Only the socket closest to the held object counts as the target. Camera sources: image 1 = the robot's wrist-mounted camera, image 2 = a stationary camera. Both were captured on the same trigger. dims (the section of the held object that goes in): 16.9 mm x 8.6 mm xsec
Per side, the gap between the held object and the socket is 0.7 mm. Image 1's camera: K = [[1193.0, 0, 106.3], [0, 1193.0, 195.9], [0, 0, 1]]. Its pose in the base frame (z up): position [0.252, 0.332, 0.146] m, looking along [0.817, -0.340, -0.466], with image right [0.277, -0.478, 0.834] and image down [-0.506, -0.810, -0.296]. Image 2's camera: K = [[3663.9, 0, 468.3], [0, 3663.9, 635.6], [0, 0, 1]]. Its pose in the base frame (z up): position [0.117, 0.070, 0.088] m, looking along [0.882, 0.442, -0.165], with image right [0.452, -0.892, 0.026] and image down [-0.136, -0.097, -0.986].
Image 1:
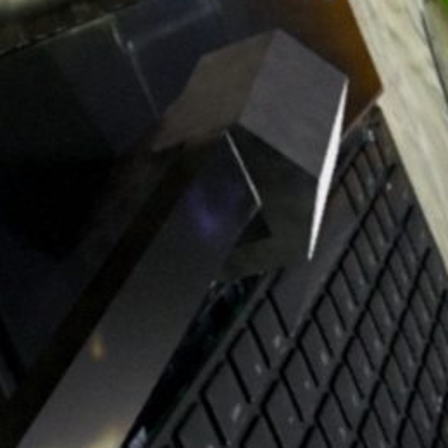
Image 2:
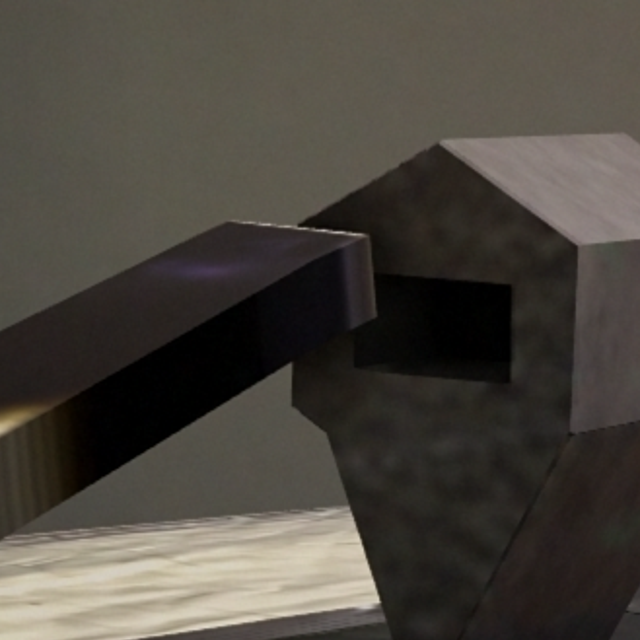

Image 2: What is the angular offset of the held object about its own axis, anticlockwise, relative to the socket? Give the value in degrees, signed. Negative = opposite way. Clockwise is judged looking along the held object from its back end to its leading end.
-1
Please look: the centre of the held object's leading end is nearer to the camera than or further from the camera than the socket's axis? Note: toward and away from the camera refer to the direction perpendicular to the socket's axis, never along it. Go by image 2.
further
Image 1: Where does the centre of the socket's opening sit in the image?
[231, 206]
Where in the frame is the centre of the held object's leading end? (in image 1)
[225, 171]
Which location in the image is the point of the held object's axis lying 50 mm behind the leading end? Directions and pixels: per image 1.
[112, 352]
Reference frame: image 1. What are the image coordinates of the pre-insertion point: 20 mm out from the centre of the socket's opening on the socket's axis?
[210, 263]
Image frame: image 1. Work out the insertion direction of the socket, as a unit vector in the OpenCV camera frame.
[0.28, -0.51, 0.82]
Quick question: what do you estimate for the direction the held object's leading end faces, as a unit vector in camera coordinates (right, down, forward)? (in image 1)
[0.42, -0.58, 0.70]
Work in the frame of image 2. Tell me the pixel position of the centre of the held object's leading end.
[304, 267]
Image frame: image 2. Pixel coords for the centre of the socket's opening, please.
[431, 327]
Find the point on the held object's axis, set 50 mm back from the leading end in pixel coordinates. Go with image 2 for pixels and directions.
[44, 402]
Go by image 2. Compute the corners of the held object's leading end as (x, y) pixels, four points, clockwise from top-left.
[227, 220], [377, 232], [381, 314], [232, 300]
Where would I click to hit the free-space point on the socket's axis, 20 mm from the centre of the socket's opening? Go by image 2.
[335, 340]
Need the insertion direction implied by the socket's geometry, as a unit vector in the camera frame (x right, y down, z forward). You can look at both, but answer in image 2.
[0.45, -0.14, 0.88]
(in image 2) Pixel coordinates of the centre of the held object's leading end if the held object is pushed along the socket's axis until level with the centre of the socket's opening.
[339, 263]
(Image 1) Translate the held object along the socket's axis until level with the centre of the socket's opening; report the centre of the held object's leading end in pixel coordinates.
[233, 151]
